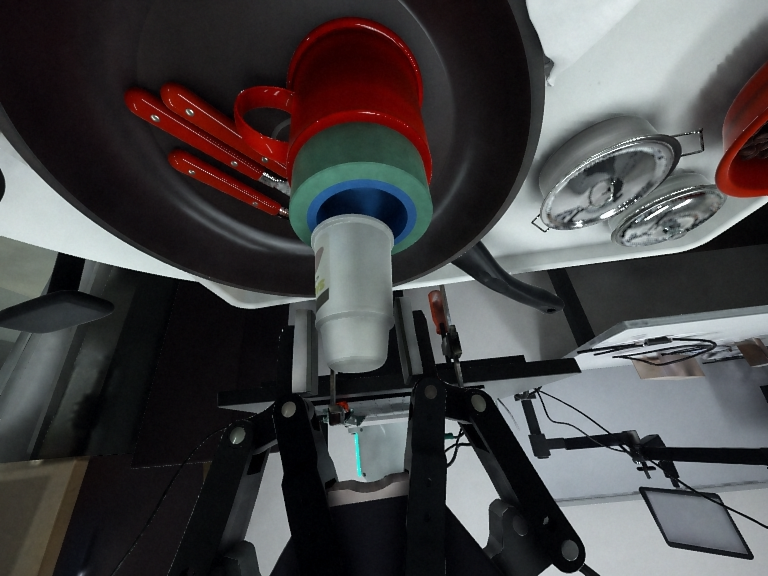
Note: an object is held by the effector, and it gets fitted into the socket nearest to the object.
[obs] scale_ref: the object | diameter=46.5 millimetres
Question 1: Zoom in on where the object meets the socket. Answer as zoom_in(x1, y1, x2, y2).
zoom_in(210, 120, 480, 390)
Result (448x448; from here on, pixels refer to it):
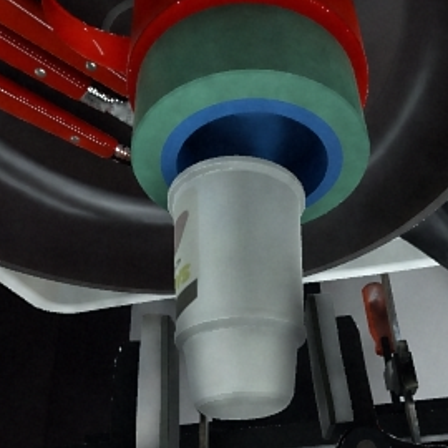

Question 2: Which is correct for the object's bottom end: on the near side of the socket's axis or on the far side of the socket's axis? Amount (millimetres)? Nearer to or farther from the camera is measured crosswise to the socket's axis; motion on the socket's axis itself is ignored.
14.6 mm to the far side

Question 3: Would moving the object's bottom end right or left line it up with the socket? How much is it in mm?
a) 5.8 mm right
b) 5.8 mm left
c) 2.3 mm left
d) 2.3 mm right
a

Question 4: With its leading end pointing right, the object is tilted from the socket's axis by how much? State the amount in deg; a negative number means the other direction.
0.8

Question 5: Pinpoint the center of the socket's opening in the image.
(253, 170)

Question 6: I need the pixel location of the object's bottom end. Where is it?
(237, 201)

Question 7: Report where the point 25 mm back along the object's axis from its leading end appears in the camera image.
(239, 265)

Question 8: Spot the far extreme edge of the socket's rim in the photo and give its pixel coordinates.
(254, 214)

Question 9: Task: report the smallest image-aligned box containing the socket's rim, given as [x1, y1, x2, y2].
[176, 112, 327, 214]

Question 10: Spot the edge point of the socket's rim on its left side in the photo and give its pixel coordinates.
(177, 173)

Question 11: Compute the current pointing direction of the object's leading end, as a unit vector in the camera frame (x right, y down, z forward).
[-0.07, -0.89, 0.46]

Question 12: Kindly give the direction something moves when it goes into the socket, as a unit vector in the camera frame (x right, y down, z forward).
[-0.09, -0.88, 0.46]

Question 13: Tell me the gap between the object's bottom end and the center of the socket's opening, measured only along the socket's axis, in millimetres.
1.1

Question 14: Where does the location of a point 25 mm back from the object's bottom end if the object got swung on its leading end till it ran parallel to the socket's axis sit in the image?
(240, 265)

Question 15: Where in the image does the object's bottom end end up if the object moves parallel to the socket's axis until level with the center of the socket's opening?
(237, 199)

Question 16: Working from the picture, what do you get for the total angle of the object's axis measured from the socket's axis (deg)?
0.8
